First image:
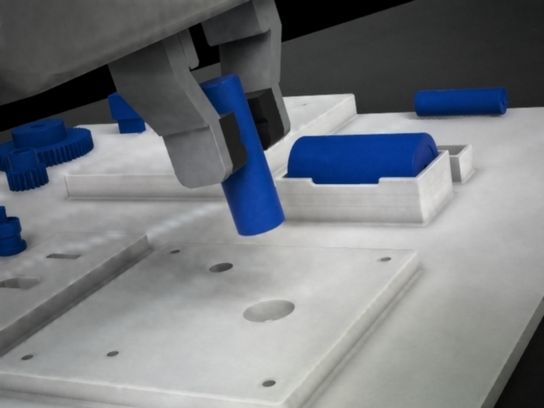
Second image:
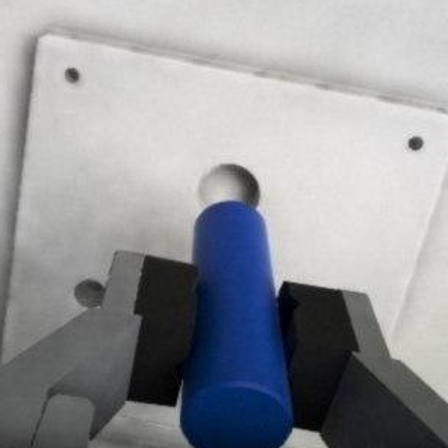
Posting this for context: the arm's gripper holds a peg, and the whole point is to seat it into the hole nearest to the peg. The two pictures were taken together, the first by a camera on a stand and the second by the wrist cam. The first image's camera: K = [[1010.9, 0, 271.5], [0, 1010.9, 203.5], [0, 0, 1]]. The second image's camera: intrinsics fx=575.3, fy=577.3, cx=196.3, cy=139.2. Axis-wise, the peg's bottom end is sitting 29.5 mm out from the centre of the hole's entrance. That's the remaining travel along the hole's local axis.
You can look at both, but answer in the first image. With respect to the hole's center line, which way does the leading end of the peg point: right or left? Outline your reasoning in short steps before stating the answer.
Leading end at (262, 226)
30 mm back along its center line: (232, 139)
If it were straight, that would be at (246, 137)
The difference has a component of 13.7 px left
At about 3.2 px/mm, that's 13.7 / 3.2 = 4.3 mm
Its rear end leans asin(4.3 / 30) = 8° that way, so its leading end points right
Answer: Right
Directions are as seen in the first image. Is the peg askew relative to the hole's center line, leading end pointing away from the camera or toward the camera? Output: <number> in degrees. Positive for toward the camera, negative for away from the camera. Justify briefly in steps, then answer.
Leading end at (262, 226)
30 mm back along its center line: (232, 139)
If it were straight, that would be at (246, 137)
The difference has a component of 1.2 px away from the camera
At about 0.76 px/mm, that's 1.2 / 0.76 = 1.6 mm
Its rear end leans asin(1.6 / 30) = 3° that way, so its leading end points toward the camera
Answer: 3
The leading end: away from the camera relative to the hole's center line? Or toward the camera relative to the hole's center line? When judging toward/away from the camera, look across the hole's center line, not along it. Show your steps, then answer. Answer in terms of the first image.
The first image: leading end at (262, 226), hole at (268, 310)
The second image: leading end at (230, 231), hole at (227, 194)
Let g be the gap along the axis, d the offset away from the first image's camera, and s the offset to the right in the first image
s ≈ 2.6 mm
In the first image it looks 26.7 mm out along the axis: 0.92 g + 0.4 d = 26.7
In the second image it looks 0.2 mm across the axis (right is positive): -0.95 d - 0.3 s = 0.2
Solving: g = 29.5 mm, d = -1.0 mm
Answer: Toward
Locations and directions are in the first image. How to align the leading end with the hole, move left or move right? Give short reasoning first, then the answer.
Leading end at (262, 226), hole at (268, 310)
Gap along the axis ≈ 29.5 mm
Pushed straight in, it lands at (276, 309)
Its miss has a component of 7.8 px right
Scale that way ≈ 3.03 px/mm
Offset = 7.8 / 3.03 = 2.6 mm
Answer: Left
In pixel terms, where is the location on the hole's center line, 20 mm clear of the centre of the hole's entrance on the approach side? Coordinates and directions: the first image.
(258, 254)
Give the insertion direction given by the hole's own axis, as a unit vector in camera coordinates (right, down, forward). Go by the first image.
[0.16, 0.94, 0.30]
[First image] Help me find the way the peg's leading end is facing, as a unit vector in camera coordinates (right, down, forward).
[0.30, 0.92, 0.25]
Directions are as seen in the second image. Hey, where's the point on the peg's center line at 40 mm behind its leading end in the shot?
(234, 375)
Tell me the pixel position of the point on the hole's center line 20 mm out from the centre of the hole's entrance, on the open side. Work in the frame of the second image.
(229, 225)
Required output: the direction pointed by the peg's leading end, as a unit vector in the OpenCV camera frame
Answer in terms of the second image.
[0.03, -0.41, 0.91]
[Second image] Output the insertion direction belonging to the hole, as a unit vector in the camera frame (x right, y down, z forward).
[0.04, -0.27, 0.96]
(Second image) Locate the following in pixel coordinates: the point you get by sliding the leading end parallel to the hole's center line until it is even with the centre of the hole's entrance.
(227, 184)
